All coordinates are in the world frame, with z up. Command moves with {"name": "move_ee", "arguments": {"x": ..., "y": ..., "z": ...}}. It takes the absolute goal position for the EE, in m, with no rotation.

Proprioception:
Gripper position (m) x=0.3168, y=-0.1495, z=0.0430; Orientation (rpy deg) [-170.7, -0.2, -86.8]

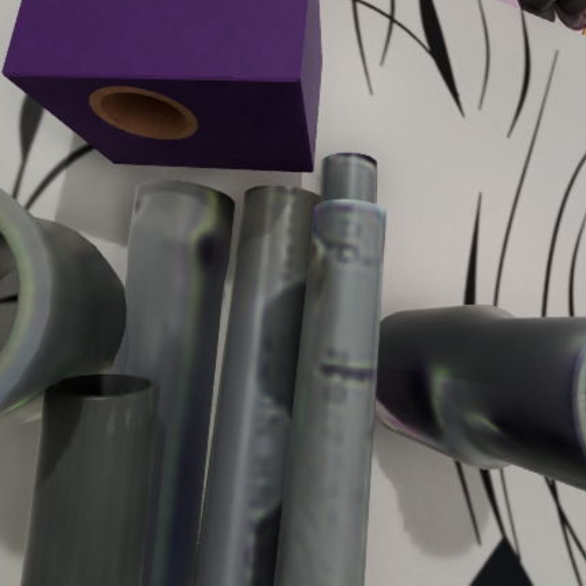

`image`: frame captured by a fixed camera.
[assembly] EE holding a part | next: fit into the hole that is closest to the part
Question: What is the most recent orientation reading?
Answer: [-170.7, -0.2, -86.8]
